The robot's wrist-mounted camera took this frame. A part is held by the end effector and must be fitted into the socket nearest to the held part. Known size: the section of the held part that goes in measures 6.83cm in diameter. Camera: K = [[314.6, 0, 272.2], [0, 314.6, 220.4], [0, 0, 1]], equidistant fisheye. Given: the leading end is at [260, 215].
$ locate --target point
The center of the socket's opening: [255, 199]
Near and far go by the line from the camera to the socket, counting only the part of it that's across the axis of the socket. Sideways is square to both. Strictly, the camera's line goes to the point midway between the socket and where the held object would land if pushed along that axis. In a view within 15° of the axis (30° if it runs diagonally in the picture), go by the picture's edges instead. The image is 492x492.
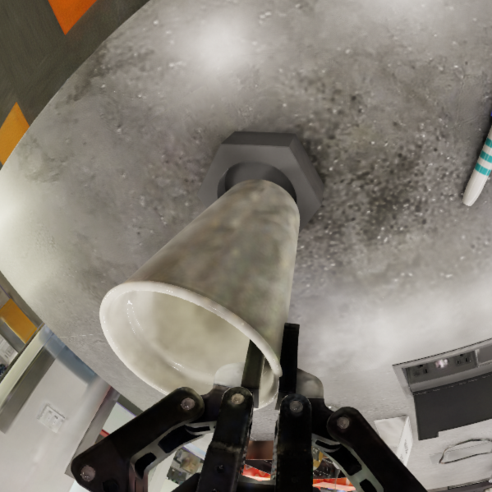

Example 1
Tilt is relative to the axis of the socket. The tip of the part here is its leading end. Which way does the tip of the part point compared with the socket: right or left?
Right

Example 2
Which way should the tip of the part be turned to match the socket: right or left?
Left

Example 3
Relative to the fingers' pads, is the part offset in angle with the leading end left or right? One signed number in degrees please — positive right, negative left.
+7

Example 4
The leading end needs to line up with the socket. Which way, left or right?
left

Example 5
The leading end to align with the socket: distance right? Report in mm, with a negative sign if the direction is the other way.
-9.5

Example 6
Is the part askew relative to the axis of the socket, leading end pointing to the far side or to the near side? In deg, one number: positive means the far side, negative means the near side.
+3

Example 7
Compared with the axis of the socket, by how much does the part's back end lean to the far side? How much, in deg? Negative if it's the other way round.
-3
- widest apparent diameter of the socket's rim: 82 px
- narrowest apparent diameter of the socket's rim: 70 px
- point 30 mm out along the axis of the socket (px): [246, 216]
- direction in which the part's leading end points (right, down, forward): [0.21, -0.46, 0.86]
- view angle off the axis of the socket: 32°
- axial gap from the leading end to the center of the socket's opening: 26.8 mm
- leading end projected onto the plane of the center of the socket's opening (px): [267, 200]
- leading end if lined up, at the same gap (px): [247, 214]
